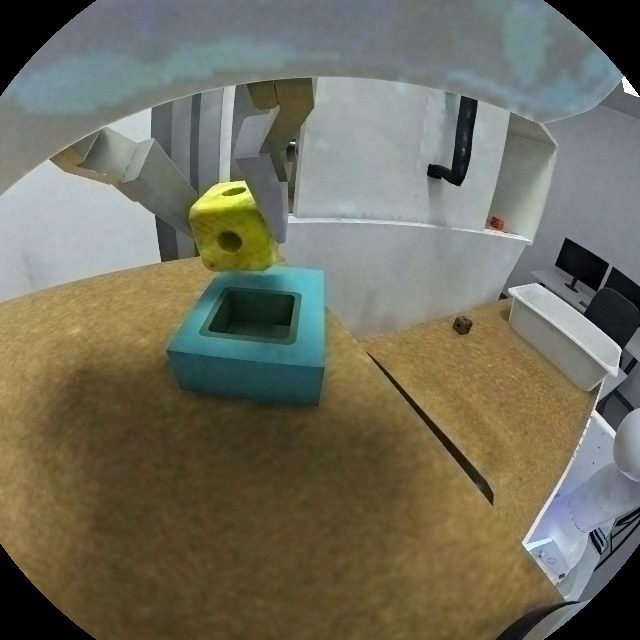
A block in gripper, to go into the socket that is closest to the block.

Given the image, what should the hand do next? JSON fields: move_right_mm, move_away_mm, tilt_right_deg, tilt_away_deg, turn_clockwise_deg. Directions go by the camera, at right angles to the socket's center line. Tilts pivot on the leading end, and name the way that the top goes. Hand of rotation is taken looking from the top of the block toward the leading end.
{"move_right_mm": 3.4, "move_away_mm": -24.7, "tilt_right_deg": 9, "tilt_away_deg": 10, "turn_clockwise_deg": -1}
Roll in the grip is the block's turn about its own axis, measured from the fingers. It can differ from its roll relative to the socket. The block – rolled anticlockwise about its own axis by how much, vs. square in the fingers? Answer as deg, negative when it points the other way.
2
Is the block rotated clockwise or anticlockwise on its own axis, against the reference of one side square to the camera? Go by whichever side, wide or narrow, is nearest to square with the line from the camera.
Clockwise
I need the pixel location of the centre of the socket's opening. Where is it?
[254, 311]
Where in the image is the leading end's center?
[246, 253]
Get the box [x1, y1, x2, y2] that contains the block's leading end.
[205, 236, 283, 274]
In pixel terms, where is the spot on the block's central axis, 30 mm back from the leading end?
[236, 203]
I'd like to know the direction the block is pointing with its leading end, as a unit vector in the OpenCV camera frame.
[0.01, 0.68, 0.74]
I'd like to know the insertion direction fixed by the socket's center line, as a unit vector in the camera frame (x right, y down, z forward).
[-0.10, 0.81, 0.58]
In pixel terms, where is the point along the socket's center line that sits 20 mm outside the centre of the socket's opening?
[253, 276]
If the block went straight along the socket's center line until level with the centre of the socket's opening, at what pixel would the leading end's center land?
[247, 288]
